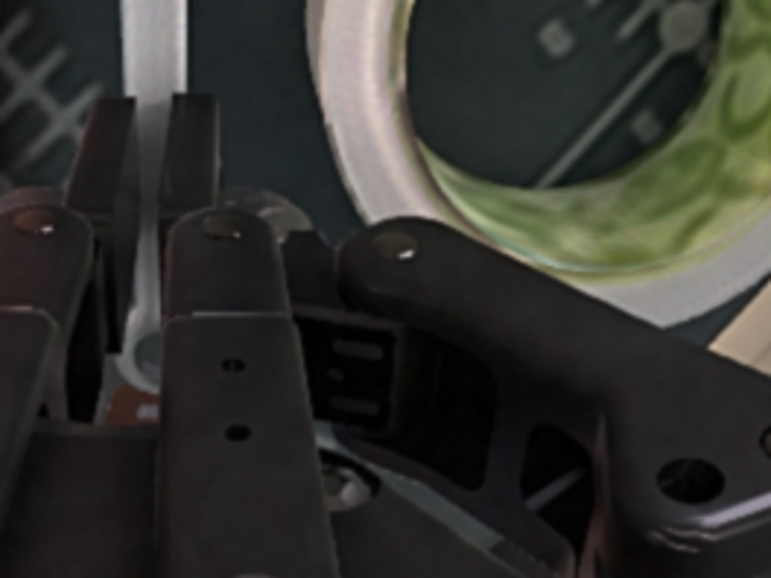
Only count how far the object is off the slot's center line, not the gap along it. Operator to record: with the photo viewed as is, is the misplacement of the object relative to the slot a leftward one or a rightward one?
Leftward
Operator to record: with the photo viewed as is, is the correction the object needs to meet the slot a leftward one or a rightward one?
Rightward
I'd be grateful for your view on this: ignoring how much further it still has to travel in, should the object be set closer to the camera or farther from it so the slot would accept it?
farther
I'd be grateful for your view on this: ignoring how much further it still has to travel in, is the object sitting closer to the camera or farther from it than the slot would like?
closer
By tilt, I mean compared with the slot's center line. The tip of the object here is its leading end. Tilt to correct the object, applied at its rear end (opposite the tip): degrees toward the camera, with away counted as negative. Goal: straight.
-10°
